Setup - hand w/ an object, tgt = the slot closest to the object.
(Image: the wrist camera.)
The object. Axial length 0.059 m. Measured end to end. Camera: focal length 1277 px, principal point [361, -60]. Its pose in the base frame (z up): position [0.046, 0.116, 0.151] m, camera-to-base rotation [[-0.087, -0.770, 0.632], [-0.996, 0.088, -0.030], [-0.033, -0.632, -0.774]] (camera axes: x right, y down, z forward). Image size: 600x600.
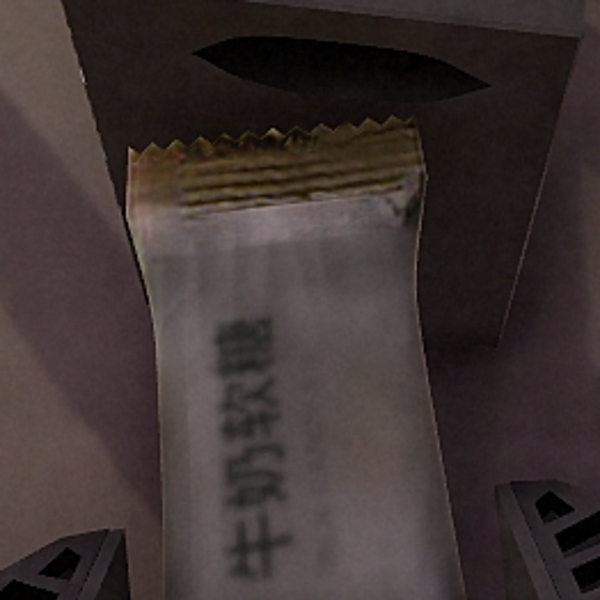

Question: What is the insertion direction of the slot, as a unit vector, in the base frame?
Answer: [0.98, -0.21, 0.00]
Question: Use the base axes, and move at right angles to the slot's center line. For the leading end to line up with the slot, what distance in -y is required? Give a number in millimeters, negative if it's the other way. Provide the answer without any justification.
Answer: 5.4
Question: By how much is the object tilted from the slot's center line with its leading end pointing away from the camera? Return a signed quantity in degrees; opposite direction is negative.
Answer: -1
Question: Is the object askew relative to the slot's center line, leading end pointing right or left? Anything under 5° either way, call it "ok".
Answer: Left
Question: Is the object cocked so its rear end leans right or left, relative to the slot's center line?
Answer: Right
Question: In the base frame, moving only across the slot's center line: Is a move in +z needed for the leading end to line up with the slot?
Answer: Yes
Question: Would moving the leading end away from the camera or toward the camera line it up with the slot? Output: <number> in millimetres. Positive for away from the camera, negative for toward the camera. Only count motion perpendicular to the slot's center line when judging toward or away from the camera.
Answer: -4.6
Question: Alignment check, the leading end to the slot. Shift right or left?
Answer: Right
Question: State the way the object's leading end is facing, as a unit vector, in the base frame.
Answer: [1.00, 0.04, 0.06]
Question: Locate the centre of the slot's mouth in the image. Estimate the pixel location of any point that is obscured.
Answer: [340, 71]
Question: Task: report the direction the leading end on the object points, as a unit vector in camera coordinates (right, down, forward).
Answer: [-0.13, -0.80, 0.58]
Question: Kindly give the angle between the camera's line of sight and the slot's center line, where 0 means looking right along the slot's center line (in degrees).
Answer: 57°
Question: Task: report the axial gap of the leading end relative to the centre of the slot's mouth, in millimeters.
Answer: 4.1 mm
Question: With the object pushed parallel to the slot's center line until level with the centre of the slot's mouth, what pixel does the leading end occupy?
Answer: [280, 89]
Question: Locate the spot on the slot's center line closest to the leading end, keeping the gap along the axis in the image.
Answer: [333, 112]
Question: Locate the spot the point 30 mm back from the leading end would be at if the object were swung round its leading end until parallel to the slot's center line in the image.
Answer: [205, 487]
